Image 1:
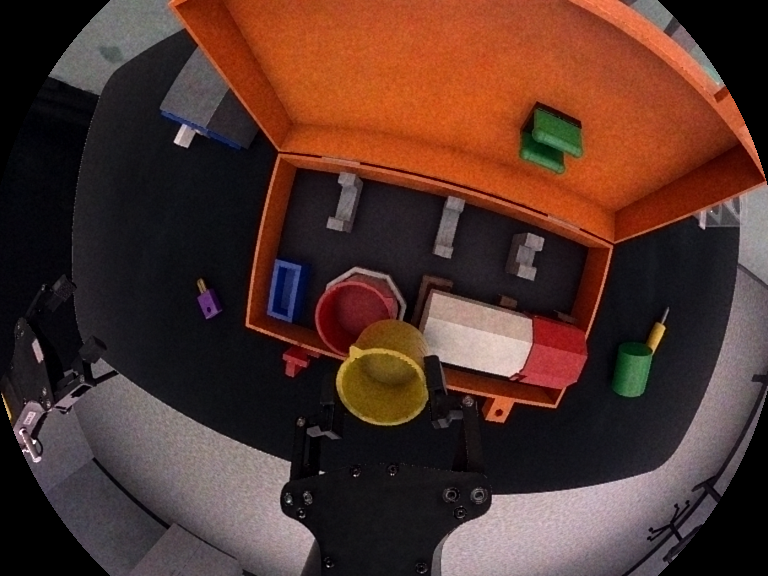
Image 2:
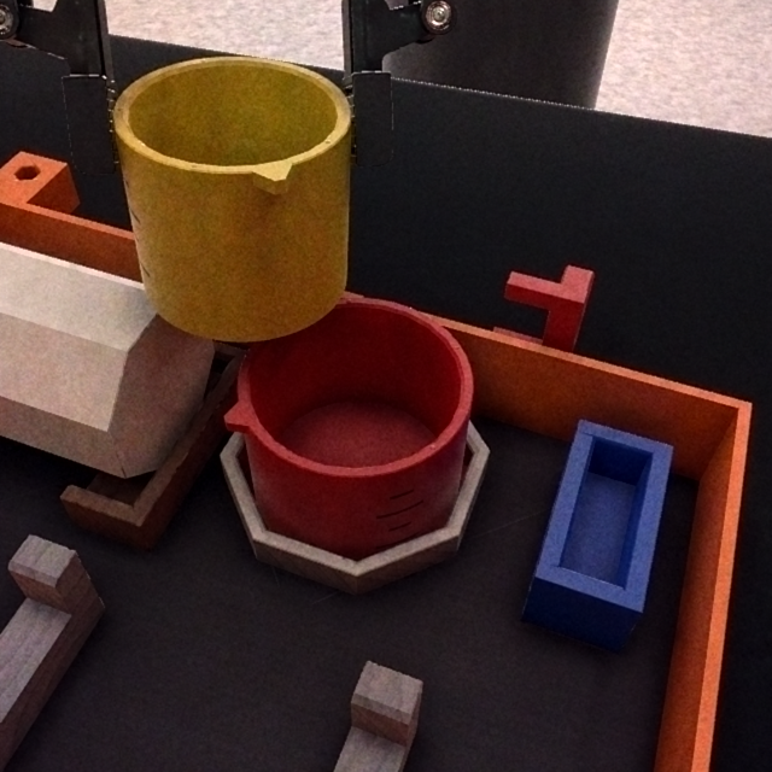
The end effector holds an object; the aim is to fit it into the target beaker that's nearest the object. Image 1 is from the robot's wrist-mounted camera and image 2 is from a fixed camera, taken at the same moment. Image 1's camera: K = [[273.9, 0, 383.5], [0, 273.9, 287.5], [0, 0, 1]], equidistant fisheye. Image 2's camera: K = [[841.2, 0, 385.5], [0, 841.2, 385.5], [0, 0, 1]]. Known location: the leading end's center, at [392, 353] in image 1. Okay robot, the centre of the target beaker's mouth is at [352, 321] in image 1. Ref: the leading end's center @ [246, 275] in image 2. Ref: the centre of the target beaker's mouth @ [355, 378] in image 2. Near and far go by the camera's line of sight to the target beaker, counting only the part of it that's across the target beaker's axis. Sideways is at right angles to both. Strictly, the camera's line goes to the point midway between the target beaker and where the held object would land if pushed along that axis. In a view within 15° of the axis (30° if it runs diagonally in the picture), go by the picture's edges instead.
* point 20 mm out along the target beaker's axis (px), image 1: [345, 329]
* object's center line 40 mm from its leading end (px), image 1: [382, 387]
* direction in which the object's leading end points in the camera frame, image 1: [0.15, -0.22, 0.96]
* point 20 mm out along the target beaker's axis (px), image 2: [355, 318]
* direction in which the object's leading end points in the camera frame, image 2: [-0.06, 0.70, 0.72]
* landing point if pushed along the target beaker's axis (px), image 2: [252, 315]
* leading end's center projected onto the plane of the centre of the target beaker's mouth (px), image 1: [393, 346]
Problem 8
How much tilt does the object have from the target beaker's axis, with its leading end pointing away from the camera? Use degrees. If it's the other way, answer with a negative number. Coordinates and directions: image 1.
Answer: -4.4
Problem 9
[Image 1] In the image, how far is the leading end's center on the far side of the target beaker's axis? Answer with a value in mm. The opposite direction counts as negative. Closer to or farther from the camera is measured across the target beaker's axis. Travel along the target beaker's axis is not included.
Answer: 2.8
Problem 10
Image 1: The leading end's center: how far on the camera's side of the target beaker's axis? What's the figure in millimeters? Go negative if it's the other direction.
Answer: -2.8
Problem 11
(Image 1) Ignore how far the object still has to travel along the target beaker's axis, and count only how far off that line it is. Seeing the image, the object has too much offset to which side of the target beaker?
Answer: The right
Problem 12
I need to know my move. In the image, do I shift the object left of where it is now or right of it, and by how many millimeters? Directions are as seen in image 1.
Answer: Left of it, 33.5 mm
